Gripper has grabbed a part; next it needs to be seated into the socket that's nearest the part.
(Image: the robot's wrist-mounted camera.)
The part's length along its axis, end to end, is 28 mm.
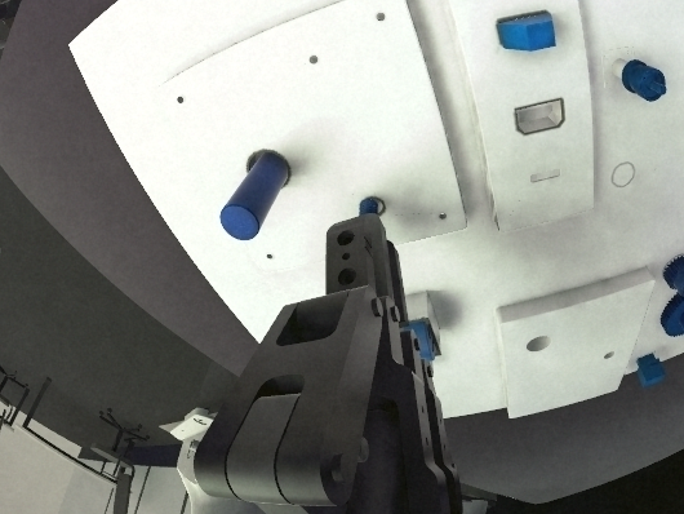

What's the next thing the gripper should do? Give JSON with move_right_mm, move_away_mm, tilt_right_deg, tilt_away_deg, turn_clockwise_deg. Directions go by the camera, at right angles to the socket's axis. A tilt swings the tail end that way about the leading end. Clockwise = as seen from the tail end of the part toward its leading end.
{"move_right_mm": 1.6, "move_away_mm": 3.2, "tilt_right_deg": -1, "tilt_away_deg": -15, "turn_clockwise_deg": 0}
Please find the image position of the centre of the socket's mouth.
(372, 207)
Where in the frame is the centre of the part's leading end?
(369, 204)
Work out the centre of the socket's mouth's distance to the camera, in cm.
16.5 cm
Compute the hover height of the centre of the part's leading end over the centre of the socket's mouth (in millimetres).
2.3 mm
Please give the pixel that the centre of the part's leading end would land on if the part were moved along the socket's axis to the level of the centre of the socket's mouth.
(369, 201)
